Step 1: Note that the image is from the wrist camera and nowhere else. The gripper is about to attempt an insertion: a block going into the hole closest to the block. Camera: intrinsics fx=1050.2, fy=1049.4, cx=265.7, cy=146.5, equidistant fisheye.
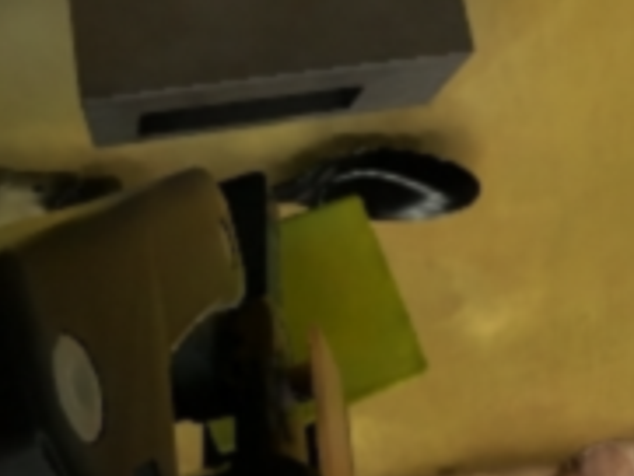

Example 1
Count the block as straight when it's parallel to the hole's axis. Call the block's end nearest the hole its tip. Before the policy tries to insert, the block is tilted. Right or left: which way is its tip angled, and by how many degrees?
Left, 12 degrees

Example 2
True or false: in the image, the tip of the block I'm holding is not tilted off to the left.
False

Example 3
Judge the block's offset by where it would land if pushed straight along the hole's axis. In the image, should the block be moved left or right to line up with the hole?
Right
